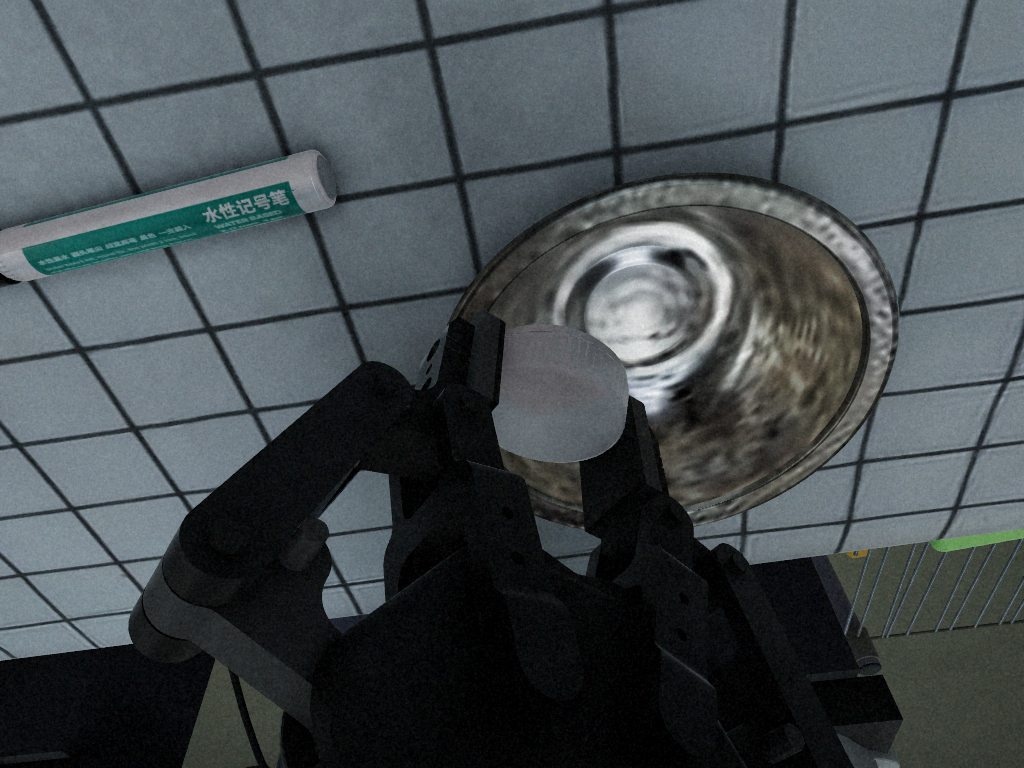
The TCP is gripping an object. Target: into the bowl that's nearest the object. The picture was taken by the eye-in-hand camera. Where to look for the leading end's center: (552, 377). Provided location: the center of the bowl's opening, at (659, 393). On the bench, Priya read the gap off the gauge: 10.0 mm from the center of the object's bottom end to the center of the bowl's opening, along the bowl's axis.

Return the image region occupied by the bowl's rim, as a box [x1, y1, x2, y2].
[456, 207, 869, 523]
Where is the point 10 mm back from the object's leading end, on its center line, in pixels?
(546, 405)
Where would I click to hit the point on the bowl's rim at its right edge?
(869, 349)
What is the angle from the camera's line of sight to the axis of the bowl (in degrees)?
42.4 deg
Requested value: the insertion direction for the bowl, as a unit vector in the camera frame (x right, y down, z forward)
[-0.03, -0.64, 0.77]
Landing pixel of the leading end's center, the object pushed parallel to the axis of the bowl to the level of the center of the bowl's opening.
(549, 355)
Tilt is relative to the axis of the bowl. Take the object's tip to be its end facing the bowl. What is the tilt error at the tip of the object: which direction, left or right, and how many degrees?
Right, 14.5°
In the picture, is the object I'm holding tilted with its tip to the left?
No
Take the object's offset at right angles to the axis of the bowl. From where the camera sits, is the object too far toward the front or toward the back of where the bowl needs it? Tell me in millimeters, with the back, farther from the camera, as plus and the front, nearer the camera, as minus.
-23.1 mm
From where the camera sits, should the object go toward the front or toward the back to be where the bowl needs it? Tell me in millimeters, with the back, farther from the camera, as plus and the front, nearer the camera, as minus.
+23.1 mm
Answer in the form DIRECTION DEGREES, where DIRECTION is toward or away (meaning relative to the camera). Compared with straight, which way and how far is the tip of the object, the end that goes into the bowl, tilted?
toward 6.8
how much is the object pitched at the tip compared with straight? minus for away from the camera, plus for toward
+6.8°
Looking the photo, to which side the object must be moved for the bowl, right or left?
Right
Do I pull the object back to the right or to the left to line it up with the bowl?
right
